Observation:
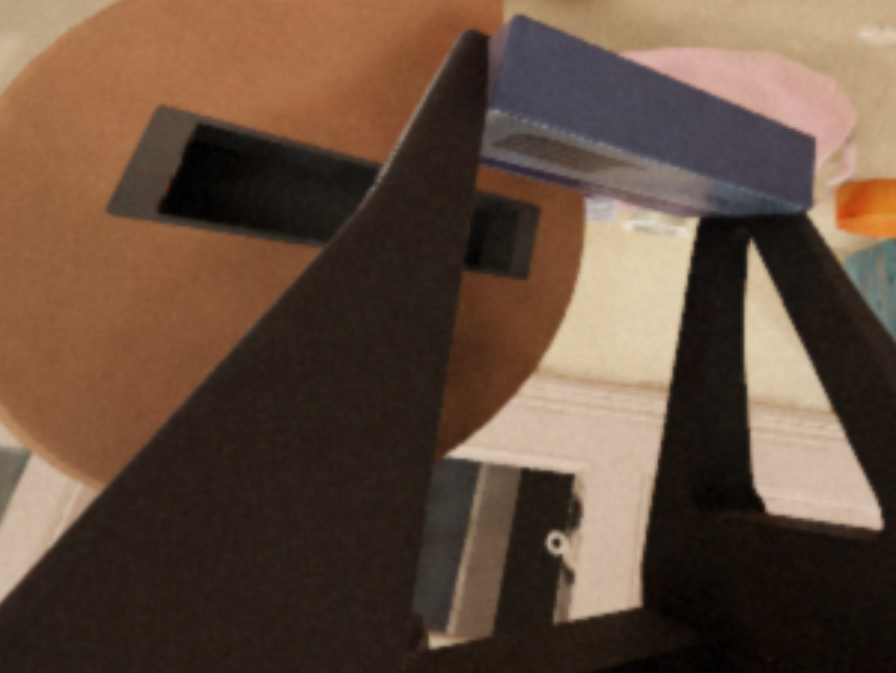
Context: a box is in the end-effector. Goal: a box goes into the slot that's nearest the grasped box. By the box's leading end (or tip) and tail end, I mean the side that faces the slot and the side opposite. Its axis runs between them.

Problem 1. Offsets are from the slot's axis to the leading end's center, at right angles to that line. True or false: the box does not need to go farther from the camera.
True
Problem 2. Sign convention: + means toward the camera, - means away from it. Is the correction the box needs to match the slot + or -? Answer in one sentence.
The correction is +.
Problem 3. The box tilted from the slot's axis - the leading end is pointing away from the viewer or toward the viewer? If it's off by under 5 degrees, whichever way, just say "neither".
Away
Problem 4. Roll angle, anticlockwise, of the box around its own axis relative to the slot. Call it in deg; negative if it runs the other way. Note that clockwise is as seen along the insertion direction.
-1
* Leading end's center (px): [577, 158]
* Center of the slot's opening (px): [378, 209]
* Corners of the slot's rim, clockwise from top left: [196, 121], [522, 206], [509, 271], [154, 213]
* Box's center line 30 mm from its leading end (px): [659, 127]
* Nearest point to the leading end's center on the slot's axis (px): [417, 199]
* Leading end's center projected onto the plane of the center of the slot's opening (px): [527, 171]
